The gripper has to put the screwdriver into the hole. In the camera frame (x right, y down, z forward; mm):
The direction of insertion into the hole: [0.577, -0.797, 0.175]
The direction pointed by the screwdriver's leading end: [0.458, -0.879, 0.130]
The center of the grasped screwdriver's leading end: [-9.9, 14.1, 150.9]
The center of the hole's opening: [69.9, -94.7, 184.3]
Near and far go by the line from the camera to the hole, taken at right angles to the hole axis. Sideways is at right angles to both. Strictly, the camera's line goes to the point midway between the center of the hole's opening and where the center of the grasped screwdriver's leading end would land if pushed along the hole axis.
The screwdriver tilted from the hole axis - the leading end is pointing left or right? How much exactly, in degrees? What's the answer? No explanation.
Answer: 8° left
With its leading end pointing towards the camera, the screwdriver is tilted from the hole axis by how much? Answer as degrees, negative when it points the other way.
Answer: 3
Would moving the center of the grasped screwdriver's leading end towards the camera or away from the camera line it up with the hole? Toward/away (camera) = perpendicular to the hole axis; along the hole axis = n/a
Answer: away
